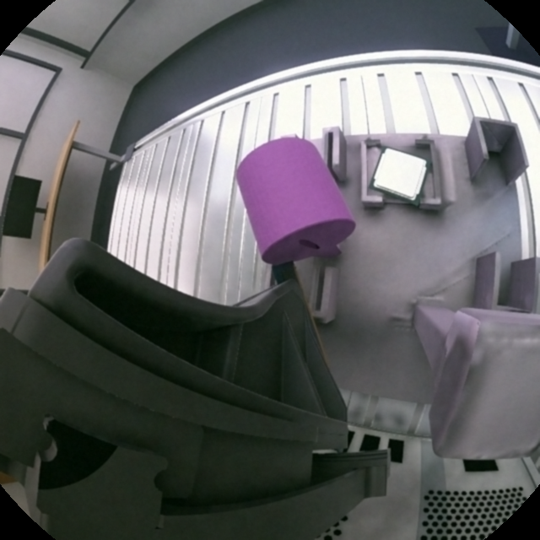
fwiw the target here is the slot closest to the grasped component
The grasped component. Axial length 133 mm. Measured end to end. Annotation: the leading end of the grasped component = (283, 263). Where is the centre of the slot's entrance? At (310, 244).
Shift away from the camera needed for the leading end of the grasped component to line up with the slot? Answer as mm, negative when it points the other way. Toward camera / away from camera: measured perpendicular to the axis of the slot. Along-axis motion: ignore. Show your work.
Leading end at (283, 263), slot at (310, 244)
Gap along the axis ≈ 3.9 mm
Pushed straight in, it lands at (280, 256)
Its miss has a component of 1.4 px further from the camera
Scale that way ≈ 0.5 px/mm
Offset = 1.4 / 0.5 = 2.8 mm
Final answer: -2.8
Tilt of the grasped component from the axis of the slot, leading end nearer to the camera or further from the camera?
Nearer
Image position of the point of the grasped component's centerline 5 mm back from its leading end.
(286, 271)
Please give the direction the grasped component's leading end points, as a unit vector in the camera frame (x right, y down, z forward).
[-0.34, -0.94, 0.02]
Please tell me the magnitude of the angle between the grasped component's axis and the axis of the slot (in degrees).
13°
